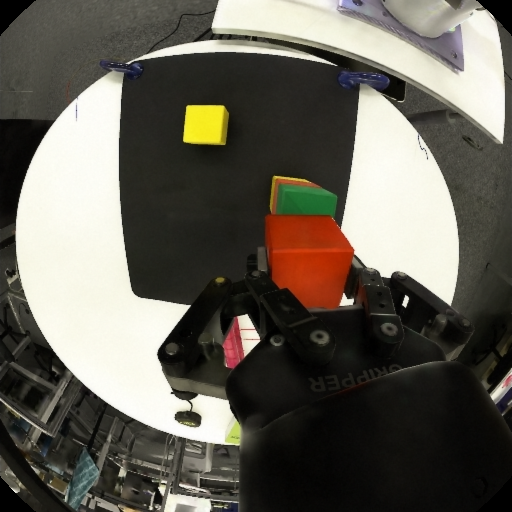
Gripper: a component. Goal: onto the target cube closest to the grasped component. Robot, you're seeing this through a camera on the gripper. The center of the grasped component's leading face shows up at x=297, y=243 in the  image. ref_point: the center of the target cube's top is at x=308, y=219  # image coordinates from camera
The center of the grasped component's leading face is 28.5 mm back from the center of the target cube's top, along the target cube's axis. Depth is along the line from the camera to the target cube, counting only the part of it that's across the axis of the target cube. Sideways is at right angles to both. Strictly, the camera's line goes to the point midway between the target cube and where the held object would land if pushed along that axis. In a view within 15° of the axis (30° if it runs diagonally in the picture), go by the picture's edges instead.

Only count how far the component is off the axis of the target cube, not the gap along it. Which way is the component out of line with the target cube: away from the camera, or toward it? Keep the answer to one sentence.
It is out of line away from the camera.

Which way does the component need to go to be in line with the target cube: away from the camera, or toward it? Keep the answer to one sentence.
It needs to go toward the camera.

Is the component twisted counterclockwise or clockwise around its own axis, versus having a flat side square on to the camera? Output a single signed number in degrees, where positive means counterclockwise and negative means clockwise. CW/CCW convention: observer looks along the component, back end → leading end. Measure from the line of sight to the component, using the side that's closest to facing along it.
-19

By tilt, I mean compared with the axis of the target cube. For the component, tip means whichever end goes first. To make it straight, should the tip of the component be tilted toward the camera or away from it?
The tip should be tilted 8° away from the camera.

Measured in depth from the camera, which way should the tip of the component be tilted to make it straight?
Away from the camera

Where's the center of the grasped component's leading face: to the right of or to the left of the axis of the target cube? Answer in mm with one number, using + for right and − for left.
-18.3

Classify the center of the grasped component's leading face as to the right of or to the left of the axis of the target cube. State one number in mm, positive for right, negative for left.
-18.3

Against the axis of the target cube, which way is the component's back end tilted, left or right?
left

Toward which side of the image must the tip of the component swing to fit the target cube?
Left

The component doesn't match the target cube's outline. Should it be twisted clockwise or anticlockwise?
clockwise

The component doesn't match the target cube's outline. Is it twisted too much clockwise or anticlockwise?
anticlockwise

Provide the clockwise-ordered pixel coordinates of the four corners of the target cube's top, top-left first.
x=284, y=189, x=337, y=196, x=328, y=246, x=278, y=242

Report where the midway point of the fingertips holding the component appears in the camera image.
x=299, y=256

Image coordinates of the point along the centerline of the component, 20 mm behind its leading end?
x=301, y=257

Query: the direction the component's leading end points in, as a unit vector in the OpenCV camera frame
[0.00, -0.55, 0.84]

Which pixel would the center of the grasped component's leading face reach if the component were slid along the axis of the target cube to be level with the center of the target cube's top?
x=291, y=231
